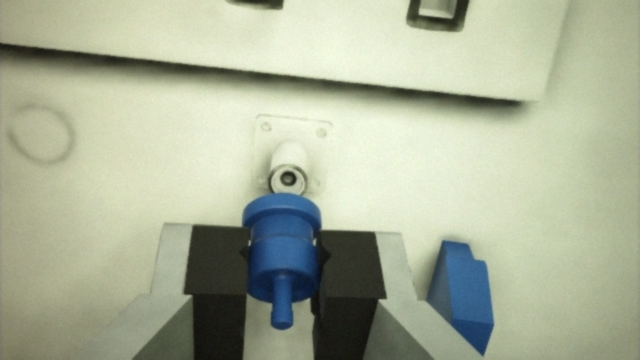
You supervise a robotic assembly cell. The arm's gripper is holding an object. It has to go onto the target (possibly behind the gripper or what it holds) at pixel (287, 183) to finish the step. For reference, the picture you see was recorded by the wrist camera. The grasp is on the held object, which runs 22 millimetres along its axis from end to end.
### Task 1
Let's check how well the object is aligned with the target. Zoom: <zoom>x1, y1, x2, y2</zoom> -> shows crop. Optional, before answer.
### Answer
<zoom>140, 100, 400, 360</zoom>
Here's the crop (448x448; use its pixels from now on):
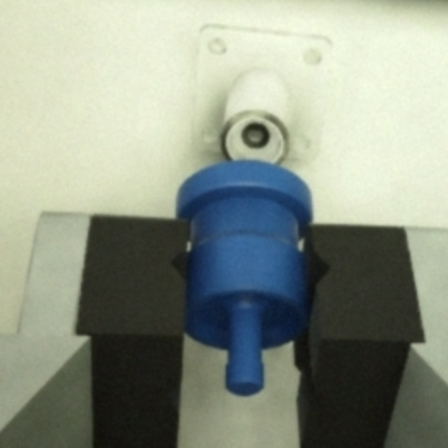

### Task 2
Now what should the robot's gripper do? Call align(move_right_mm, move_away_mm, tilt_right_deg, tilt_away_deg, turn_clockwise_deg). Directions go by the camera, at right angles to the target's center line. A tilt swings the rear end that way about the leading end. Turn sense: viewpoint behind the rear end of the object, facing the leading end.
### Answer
align(0.4, 0.0, -6, -27, 0)

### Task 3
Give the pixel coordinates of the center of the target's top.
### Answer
(254, 143)

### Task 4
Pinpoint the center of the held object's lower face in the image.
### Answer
(244, 197)

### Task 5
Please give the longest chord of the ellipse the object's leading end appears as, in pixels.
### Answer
136 px

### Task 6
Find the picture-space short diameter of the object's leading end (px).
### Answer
77 px

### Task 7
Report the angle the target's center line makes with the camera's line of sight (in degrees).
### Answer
25°

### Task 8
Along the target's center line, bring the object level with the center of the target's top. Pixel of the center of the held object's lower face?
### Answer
(251, 143)

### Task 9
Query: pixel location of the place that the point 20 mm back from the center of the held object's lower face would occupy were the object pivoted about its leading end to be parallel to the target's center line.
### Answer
(232, 297)
